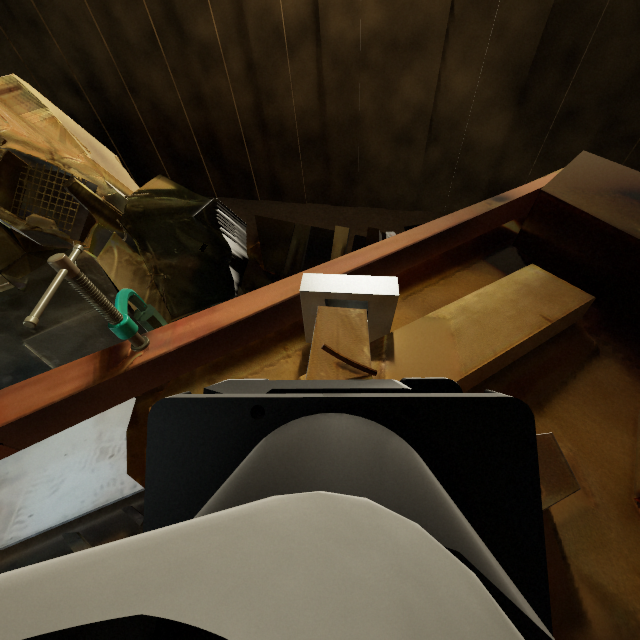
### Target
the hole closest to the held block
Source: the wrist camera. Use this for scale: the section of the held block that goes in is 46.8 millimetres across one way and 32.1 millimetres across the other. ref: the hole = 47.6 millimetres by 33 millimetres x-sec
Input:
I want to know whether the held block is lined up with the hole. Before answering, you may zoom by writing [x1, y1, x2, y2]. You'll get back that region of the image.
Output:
[210, 190, 460, 440]
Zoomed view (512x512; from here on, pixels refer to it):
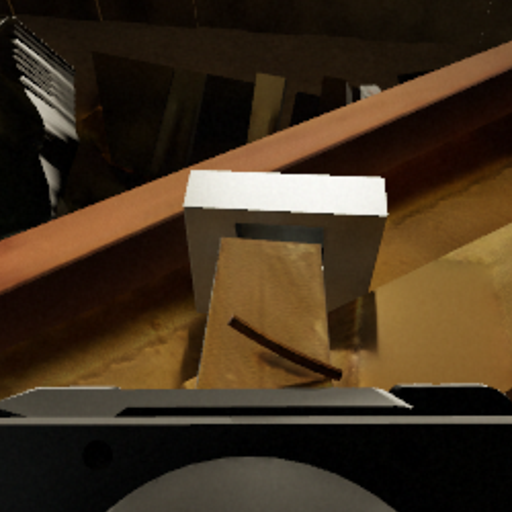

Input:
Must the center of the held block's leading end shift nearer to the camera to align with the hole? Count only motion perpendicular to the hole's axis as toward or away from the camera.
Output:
no

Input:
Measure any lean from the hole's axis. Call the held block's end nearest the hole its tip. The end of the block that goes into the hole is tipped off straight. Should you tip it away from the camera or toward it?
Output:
toward

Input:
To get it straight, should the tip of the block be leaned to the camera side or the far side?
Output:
Lean it 13° to the camera side.
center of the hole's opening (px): [280, 247]
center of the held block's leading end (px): [272, 268]
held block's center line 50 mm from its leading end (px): [266, 347]
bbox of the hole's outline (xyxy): [235, 222, 323, 269]
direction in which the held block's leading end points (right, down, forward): [0.11, -0.59, 0.80]
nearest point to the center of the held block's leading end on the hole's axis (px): [277, 304]
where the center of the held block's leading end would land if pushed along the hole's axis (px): [276, 210]
